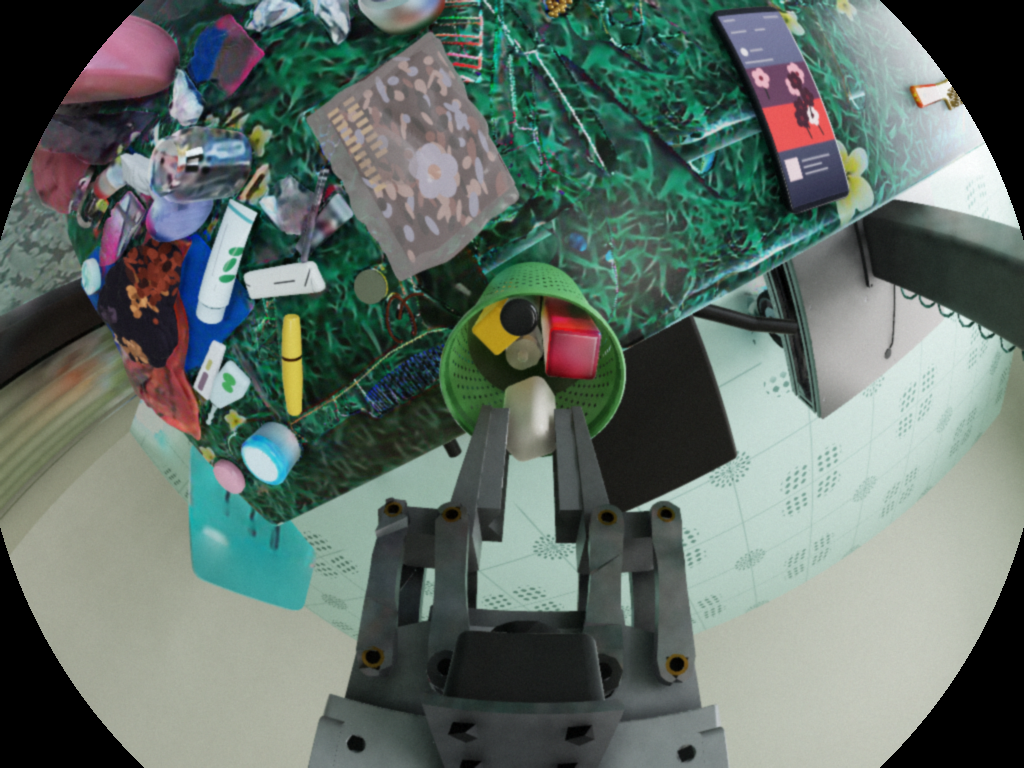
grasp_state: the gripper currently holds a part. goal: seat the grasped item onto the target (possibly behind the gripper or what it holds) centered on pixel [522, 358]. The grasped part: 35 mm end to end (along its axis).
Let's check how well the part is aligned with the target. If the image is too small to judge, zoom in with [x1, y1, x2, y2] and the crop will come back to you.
[480, 340, 600, 460]
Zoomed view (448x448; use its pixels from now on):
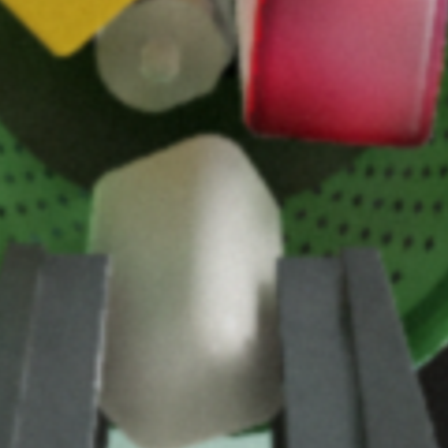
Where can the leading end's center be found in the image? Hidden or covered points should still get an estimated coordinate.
(187, 206)
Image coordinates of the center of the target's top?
(159, 69)
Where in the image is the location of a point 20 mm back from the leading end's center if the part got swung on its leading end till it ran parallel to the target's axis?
(186, 286)
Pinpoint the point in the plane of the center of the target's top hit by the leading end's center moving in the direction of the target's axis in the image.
(189, 92)
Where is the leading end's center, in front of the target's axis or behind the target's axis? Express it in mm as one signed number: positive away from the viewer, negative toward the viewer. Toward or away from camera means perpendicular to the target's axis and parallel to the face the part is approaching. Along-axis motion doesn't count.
4
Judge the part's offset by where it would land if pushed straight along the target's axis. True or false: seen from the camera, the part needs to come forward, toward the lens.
True
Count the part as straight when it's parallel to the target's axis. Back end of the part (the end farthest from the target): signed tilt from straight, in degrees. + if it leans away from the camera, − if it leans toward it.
13°
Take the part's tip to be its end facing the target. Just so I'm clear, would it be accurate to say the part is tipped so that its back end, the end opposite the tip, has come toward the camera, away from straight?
No
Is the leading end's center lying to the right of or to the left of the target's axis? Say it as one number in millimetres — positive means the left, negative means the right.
-5
